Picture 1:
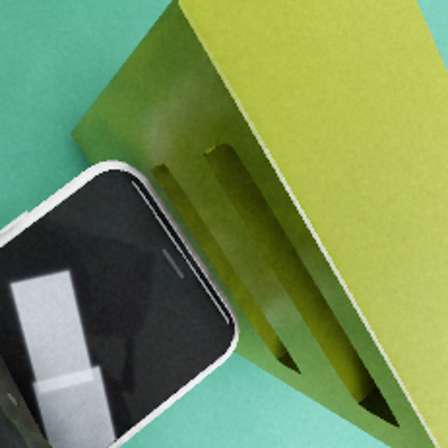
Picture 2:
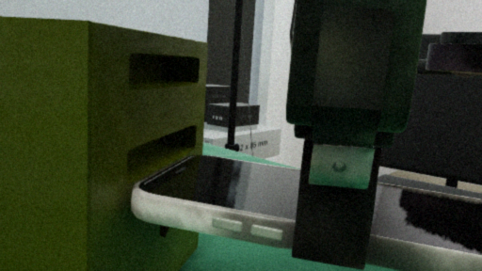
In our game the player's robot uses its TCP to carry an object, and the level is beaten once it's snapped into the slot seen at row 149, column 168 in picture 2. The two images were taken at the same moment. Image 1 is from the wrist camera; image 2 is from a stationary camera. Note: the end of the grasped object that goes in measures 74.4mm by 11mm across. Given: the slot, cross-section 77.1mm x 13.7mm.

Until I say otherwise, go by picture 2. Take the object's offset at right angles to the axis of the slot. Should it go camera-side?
No.

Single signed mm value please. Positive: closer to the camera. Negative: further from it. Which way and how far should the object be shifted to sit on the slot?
-8.5

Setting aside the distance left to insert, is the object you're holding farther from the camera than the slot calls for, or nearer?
Nearer

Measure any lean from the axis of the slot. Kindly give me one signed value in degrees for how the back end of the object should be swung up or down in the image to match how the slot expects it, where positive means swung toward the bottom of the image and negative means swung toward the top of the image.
-3°

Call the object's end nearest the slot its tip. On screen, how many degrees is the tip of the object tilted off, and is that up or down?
3°, up

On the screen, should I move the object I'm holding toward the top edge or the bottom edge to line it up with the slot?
top

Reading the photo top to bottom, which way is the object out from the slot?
Toward the bottom

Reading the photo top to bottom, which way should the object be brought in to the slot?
Toward the top
